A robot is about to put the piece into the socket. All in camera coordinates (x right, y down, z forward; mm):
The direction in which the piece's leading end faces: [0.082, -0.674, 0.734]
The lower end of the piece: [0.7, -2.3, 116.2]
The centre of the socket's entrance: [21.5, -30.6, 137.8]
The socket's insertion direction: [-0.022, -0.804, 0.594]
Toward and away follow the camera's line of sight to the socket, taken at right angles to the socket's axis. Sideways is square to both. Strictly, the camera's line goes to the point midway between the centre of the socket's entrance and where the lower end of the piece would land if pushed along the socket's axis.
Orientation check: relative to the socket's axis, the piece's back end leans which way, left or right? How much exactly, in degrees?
Left, 4°
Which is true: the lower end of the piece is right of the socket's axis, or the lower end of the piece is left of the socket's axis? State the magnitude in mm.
Left, 21.3 mm
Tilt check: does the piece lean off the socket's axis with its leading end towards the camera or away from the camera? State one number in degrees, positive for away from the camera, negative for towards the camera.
12
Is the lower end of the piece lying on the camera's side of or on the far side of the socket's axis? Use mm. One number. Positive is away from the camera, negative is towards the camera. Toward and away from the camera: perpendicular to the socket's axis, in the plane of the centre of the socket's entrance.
-3.6
